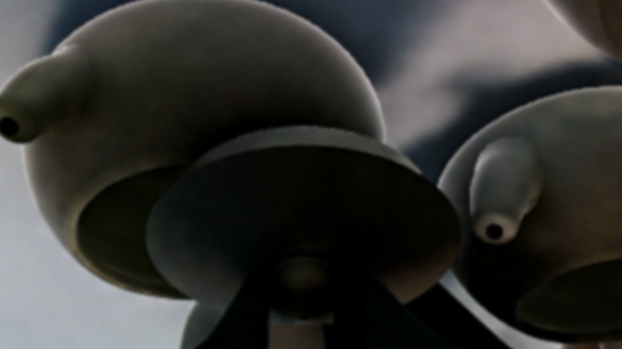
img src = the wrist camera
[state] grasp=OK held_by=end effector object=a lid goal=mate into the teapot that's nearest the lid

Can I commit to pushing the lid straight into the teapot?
No. Swing the lid's rear end 2.7° right and 3.8° to the far side, pivoting on its leading end. Move the lid 0.020 m left and 0.015 m to the far side. Then guide it straight in.
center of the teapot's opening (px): (203, 238)
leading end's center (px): (302, 211)
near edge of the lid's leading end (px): (308, 124)
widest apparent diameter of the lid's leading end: 260 px
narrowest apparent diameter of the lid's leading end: 156 px
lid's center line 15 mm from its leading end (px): (302, 278)
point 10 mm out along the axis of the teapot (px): (202, 280)
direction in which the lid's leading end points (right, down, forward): [0.01, -0.74, 0.68]
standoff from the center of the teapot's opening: 0.004 m
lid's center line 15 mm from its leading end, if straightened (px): (306, 281)
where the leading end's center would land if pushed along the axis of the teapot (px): (301, 195)
